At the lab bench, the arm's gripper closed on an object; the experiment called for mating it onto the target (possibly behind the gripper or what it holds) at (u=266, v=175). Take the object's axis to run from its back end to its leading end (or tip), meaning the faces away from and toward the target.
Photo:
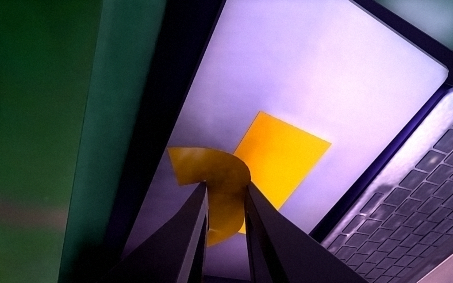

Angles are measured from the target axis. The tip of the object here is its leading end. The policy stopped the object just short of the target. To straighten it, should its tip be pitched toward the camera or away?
Its tip should be pitched away from the camera.
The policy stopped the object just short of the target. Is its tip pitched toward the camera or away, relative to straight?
Its tip is pitched toward the camera.
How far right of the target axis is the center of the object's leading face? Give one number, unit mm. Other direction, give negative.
-29.9
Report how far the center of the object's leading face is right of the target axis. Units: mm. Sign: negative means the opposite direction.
-29.9
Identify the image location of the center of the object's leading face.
(218, 206)
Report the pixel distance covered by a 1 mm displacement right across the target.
1.7
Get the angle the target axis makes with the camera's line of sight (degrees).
43.0 degrees
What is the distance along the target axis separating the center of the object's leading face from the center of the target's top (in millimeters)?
17.4 mm
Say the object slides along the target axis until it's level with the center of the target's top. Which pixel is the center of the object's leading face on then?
(214, 183)
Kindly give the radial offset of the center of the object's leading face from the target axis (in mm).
30.4 mm
